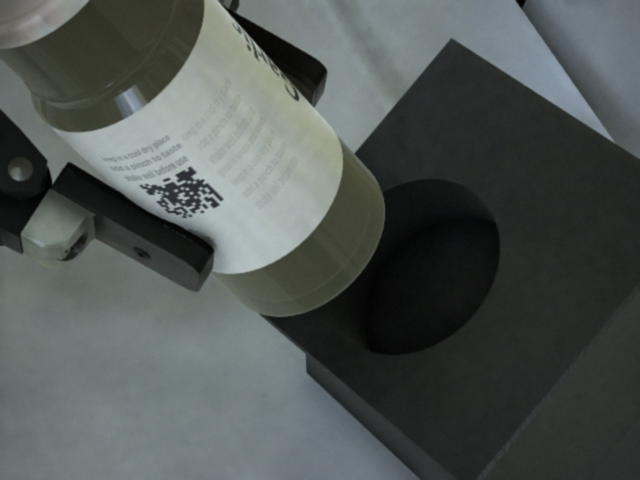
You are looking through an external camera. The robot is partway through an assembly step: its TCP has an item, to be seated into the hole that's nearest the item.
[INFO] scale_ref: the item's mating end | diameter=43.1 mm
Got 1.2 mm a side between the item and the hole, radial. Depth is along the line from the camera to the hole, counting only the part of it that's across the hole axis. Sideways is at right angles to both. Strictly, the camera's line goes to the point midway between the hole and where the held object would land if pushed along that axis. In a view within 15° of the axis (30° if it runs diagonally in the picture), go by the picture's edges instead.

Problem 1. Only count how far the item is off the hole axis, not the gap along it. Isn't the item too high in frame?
No
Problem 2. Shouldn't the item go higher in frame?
Yes
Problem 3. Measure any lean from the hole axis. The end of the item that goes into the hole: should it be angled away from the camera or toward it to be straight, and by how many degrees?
Away from the camera, 6.4°
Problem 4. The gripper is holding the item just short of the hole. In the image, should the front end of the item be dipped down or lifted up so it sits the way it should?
up
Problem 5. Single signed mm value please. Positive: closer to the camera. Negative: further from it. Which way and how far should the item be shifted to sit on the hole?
14.7
